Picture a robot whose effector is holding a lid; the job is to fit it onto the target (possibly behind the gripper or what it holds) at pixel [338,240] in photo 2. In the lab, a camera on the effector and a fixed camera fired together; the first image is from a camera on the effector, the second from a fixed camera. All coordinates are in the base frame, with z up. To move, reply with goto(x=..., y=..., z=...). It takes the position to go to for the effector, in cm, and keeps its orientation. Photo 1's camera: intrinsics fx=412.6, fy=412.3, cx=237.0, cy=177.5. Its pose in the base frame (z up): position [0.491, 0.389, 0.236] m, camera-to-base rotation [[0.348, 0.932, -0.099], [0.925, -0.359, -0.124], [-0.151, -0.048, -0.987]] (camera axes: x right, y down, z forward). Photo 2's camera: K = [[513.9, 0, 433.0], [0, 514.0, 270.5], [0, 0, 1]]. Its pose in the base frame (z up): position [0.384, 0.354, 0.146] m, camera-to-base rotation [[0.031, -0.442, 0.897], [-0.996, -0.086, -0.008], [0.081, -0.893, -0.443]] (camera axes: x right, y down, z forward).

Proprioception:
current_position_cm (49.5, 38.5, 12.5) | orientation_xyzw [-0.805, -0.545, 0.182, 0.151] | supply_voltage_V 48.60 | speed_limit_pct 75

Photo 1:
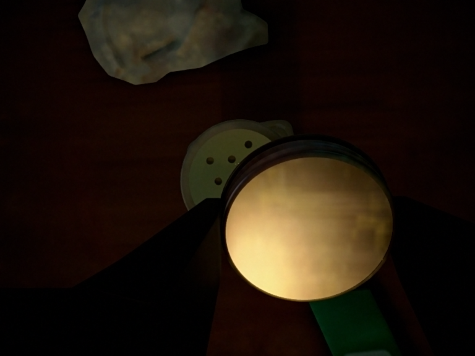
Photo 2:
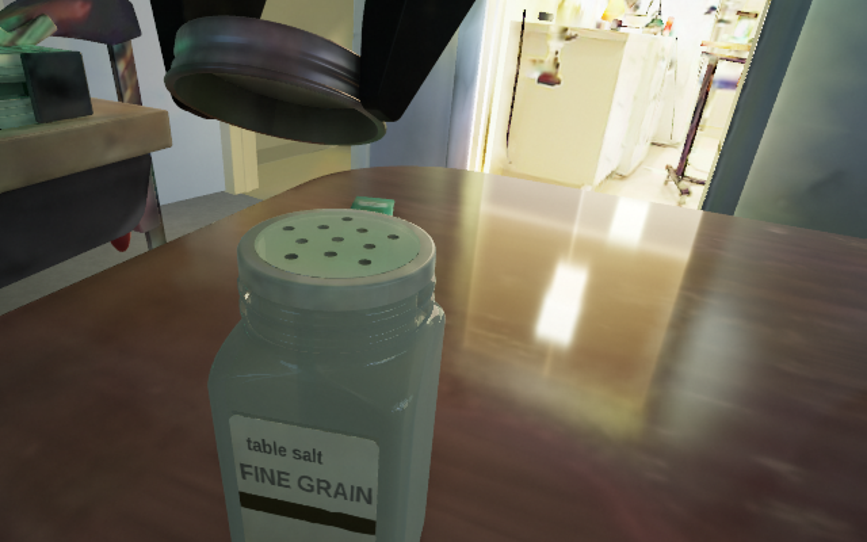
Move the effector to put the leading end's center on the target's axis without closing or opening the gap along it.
goto(x=47.8, y=36.9, z=12.5)

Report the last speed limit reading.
75%
